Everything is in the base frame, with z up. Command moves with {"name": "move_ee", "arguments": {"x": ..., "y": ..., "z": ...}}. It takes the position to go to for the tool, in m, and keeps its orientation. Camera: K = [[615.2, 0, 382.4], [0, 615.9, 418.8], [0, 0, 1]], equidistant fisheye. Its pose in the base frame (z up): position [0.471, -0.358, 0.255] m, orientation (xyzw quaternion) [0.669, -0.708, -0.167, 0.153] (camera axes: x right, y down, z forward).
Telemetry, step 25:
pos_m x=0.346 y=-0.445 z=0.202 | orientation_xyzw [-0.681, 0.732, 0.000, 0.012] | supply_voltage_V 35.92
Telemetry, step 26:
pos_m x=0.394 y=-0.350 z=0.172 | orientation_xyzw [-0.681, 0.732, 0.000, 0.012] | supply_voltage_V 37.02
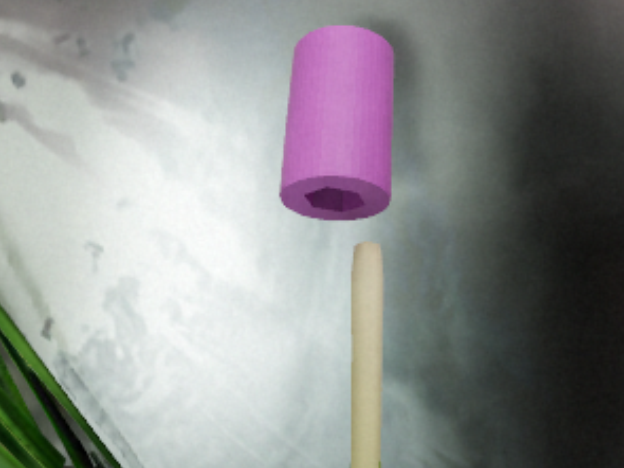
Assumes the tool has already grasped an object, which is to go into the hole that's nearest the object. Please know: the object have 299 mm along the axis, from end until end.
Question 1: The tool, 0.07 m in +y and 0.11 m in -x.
{"name": "move_ee", "arguments": {"x": 0.284, "y": -0.280, "z": 0.172}}
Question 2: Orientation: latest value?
[-0.681, 0.732, 0.000, 0.012]
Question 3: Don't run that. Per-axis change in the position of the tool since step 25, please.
x=0.048 y=0.095 z=-0.030
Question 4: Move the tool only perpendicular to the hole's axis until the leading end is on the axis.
{"name": "move_ee", "arguments": {"x": 0.400, "y": -0.344, "z": 0.181}}
